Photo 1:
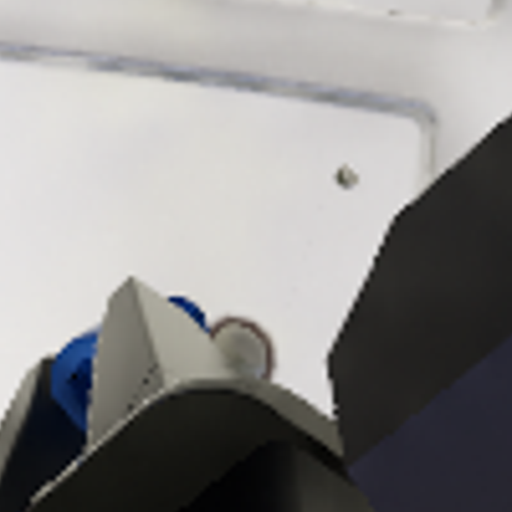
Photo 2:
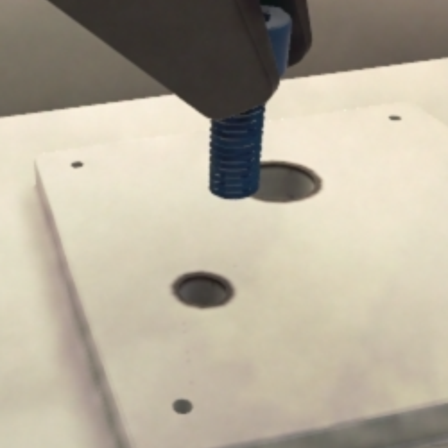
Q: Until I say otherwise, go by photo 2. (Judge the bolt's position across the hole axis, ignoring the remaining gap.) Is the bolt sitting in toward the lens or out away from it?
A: in
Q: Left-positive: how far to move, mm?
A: 5 mm
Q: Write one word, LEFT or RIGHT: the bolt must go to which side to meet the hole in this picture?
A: LEFT
